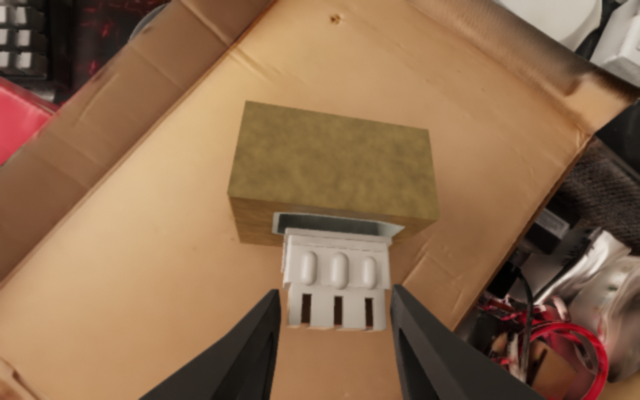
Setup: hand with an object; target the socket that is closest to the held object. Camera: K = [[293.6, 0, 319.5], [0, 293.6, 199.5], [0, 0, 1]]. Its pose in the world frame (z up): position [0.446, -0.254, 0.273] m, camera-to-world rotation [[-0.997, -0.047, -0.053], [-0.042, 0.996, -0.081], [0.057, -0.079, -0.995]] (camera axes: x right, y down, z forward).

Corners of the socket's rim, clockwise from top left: (280, 211), (402, 225), (377, 244), (276, 234)
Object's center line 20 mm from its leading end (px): (334, 288)
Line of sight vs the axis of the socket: 71°
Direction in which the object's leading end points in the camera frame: [0.04, -0.89, 0.45]
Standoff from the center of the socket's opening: 0.6 mm
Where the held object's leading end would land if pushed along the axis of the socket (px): (335, 239)
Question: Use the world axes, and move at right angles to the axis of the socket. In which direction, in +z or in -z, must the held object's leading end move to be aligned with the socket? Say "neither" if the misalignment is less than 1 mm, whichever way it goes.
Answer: +z
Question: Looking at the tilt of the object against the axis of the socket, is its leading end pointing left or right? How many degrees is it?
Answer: 1° left
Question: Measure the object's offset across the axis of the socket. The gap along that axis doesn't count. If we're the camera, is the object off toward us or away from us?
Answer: away from us
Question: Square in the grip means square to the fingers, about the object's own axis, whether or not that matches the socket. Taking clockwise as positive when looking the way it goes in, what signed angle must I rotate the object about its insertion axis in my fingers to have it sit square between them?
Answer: -12°
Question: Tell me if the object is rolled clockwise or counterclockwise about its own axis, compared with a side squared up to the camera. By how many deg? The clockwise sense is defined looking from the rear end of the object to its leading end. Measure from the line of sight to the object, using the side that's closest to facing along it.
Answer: 11° clockwise
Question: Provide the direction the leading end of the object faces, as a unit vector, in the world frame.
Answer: [-0.02, -0.93, -0.37]
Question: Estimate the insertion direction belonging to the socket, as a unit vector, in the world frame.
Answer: [-0.03, -0.94, -0.34]
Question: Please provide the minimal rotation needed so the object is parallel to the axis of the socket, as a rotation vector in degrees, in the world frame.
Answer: [-2, 0, 0]
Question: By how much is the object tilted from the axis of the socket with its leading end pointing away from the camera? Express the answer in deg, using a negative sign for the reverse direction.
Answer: 2
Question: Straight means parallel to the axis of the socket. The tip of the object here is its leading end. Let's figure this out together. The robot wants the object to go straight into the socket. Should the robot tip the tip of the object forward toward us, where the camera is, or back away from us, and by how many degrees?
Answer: Forward toward us, 2 degrees.
